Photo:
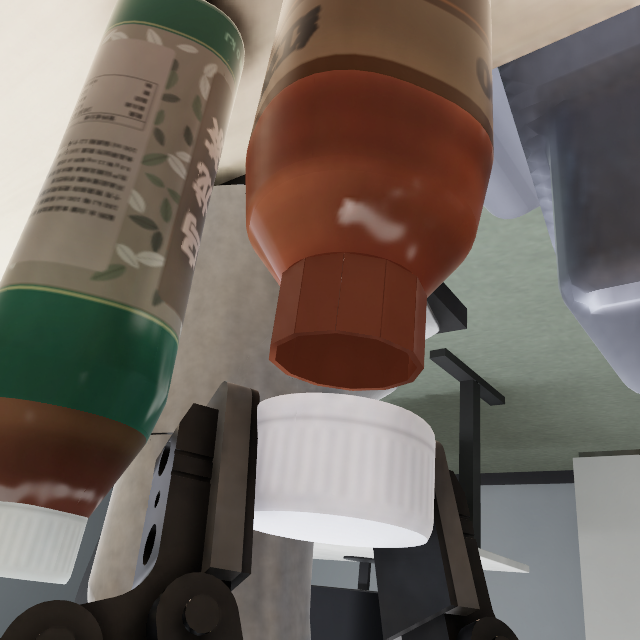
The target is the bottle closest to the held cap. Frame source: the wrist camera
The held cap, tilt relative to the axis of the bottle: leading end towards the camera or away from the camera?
Away
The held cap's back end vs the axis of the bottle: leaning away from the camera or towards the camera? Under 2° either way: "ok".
ok
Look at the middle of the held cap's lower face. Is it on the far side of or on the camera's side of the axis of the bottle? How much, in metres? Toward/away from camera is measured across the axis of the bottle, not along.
Far side, 0.0017 m
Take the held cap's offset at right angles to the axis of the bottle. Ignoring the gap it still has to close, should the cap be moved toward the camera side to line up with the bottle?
Yes
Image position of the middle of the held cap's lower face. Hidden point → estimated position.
(339, 425)
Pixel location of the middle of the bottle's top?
(344, 363)
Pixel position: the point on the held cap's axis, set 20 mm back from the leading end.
(329, 526)
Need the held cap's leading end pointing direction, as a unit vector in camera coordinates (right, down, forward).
[0.11, -0.88, 0.46]
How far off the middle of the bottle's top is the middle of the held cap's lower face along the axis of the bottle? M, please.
0.0130 m
